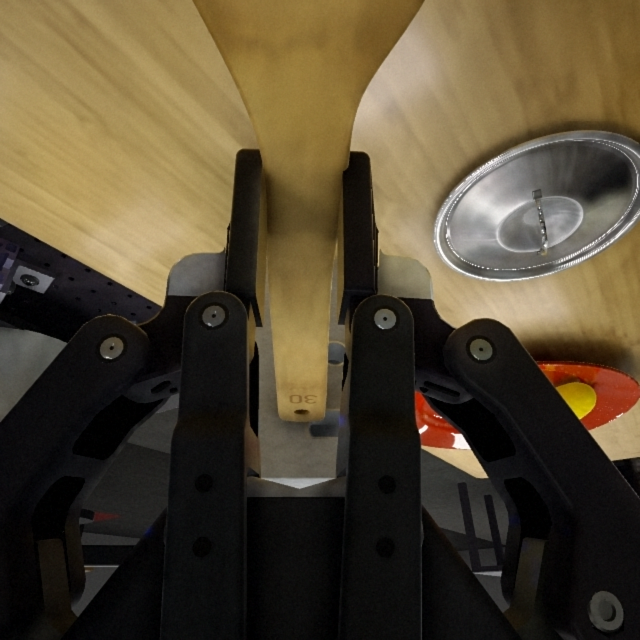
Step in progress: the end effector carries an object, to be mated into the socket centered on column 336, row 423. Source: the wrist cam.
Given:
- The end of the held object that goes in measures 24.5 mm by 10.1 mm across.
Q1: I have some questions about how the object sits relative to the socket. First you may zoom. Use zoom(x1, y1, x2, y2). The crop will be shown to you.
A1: zoom(210, 320, 420, 530)
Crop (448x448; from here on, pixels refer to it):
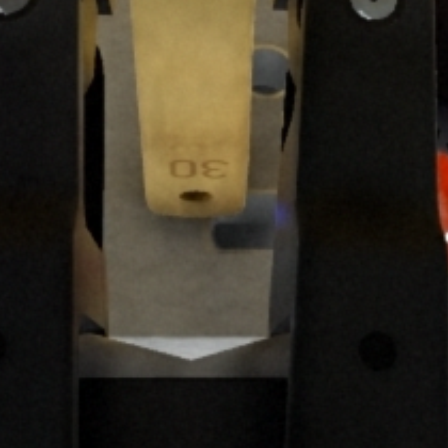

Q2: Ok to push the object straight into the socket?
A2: No. Move the object 19 mm right and 3 mm to the near side. Then slide it straight in.

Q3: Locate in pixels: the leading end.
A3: [196, 202]

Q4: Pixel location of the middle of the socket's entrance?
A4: [269, 221]

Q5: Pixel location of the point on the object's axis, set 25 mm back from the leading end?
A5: [196, 163]

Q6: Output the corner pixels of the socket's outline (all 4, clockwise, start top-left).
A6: [212, 193], [325, 193], [328, 250], [211, 249]

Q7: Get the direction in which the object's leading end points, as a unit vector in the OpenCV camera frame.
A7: [-0.03, 0.54, 0.84]

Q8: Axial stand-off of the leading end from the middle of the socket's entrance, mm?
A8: 1 mm

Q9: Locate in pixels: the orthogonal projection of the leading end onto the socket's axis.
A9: [269, 220]

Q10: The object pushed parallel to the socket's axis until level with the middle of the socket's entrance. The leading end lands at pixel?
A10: [196, 203]
